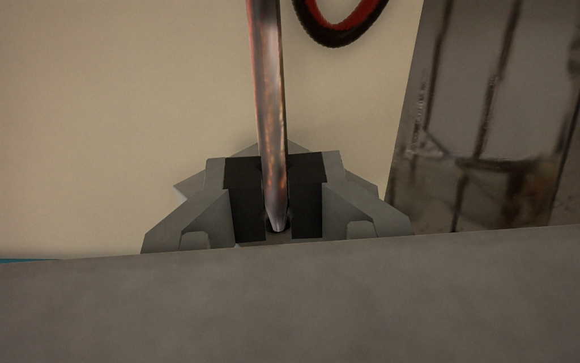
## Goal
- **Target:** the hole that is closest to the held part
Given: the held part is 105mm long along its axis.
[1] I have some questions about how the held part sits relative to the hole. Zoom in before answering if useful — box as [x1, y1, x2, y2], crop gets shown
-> [230, 150, 390, 310]
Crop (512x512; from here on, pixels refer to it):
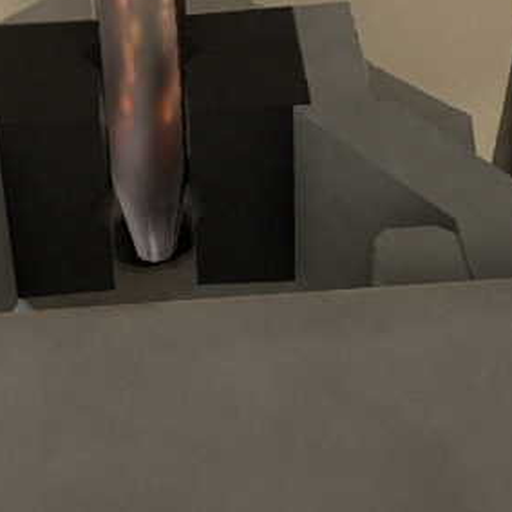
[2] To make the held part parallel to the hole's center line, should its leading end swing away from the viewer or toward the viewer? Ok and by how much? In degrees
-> away, 3°
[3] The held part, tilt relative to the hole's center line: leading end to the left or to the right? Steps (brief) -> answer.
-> Leading end at (156, 251)
20 mm back along its center line: (141, 55)
If it were straight, that would be at (106, 69)
The difference has a component of 36.9 px to the right
At about 11.71 px/mm, that's 36.9 / 11.71 = 3.2 mm
Its back end leans asin(3.2 / 20) = 9° that way, so its leading end points to the left
Answer: left
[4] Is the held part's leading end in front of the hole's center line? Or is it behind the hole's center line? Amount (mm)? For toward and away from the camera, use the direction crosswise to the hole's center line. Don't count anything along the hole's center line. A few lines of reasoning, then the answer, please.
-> Leading end at (156, 251), hole at (152, 236)
Gap along the axis ≈ 5.4 mm
Pushed straight in, it lands at (168, 296)
Its miss has a component of 61.8 px toward the viewer
Scale that way ≈ 6.4 px/mm
Offset = 61.8 / 6.4 = 9.7 mm
Answer: in front, 9.7 mm
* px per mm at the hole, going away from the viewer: 6.1
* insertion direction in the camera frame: [0.20, 0.82, 0.54]
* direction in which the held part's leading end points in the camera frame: [0.05, 0.88, 0.47]
